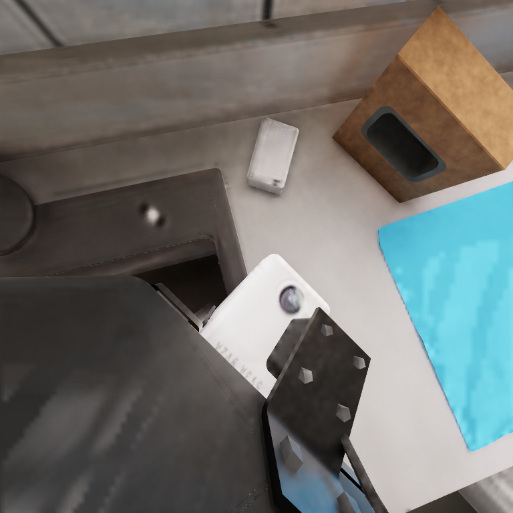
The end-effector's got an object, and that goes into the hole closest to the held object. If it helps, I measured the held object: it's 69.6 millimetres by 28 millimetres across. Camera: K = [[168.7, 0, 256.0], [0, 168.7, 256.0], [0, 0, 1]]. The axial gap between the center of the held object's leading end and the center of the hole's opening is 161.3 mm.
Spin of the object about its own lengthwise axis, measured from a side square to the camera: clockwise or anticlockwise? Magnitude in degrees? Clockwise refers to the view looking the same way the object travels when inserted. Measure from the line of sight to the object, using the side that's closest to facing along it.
19° clockwise
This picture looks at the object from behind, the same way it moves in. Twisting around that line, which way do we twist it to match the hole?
Clockwise.
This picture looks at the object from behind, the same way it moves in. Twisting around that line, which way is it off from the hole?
Counterclockwise.
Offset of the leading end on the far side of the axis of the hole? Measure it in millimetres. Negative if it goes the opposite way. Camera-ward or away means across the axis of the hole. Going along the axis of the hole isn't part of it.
-4.1
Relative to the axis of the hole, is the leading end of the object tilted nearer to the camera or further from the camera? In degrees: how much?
18° further
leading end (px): [298, 280]
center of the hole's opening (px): [400, 147]
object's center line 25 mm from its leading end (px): [281, 302]
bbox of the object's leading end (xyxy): [269, 251, 332, 306]
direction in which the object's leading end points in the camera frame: [0.66, -0.67, 0.35]
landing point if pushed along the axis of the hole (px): [407, 146]
